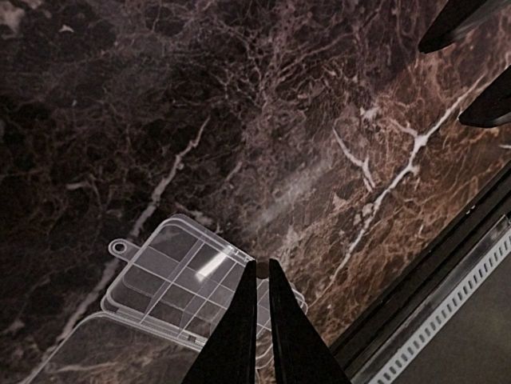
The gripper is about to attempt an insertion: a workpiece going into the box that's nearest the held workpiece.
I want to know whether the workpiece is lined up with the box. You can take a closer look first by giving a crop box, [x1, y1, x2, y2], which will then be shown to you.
[180, 180, 330, 330]
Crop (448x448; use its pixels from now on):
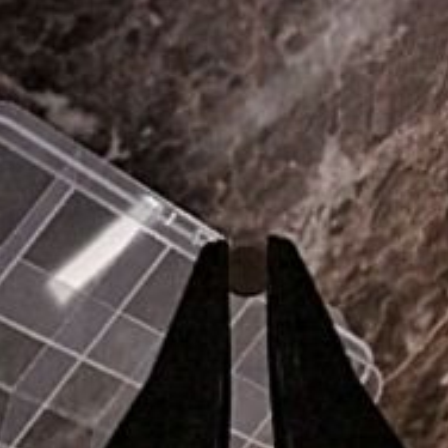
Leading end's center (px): (246, 259)
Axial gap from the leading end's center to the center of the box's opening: 0.33 cm
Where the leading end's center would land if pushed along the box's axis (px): (242, 250)
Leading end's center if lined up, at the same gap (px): (173, 337)

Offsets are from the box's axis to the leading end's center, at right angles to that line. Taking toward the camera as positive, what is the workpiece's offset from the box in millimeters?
11.4 mm

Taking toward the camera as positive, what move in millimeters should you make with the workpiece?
-11.4 mm

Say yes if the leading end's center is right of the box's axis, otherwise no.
Yes

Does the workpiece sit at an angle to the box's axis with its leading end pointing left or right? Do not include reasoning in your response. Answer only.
Right

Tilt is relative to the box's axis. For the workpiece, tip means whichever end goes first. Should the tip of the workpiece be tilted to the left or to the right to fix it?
The tip should be tilted to the left.

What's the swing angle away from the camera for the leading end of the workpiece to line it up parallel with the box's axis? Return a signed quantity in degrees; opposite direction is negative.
-4.7
